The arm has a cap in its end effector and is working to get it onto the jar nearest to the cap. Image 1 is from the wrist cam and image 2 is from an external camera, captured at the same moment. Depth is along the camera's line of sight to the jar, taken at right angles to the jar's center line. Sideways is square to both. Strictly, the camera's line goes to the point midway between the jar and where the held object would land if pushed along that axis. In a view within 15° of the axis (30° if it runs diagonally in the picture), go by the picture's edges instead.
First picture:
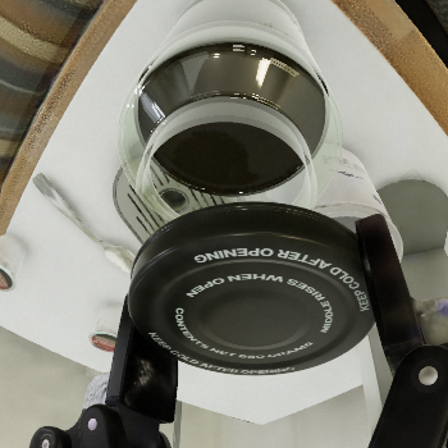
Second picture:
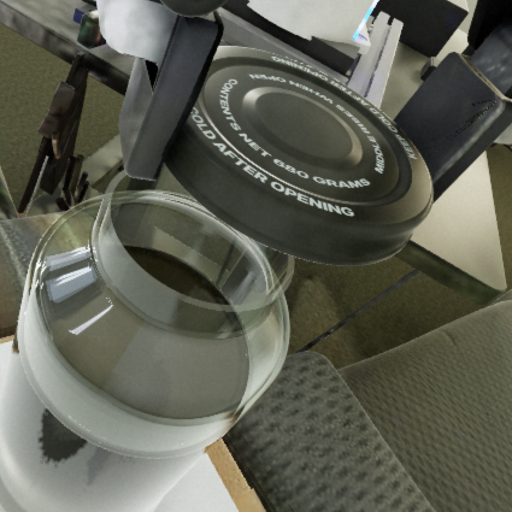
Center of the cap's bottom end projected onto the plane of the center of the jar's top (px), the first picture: [252, 211]
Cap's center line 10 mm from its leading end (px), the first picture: [254, 325]
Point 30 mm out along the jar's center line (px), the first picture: [222, 266]
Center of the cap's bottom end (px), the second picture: [284, 156]

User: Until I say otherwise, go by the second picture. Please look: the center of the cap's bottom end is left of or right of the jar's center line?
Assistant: Right

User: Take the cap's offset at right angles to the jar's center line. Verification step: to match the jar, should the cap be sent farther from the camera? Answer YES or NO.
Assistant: YES

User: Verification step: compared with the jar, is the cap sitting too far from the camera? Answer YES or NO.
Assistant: NO
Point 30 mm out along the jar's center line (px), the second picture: [247, 146]
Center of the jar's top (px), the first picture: [226, 198]

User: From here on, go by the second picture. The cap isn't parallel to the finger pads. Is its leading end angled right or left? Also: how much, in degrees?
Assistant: 0°
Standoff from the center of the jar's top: 35.3 mm
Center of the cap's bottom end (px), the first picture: [254, 294]
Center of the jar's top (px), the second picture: [203, 226]
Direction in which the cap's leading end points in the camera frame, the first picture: [0.00, -0.70, 0.71]

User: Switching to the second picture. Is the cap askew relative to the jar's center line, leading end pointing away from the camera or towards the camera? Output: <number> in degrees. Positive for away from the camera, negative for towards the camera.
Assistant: 2

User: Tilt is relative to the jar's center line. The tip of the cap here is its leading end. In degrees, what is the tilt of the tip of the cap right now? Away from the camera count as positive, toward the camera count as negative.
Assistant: +2°
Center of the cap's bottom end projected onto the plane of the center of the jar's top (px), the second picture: [225, 251]

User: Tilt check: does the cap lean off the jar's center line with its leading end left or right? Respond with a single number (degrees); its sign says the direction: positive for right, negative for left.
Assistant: 1

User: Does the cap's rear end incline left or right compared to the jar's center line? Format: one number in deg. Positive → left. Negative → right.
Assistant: 1

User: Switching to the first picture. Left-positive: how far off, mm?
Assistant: -8.8 mm

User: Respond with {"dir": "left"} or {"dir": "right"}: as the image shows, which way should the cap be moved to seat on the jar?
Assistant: {"dir": "left"}

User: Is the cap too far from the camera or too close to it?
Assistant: Too far from the camera, by 5.5 mm.

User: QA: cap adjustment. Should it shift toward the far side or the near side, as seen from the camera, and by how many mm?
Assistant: Near side, 5.5 mm

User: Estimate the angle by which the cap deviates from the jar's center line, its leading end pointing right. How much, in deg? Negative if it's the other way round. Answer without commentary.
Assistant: 1
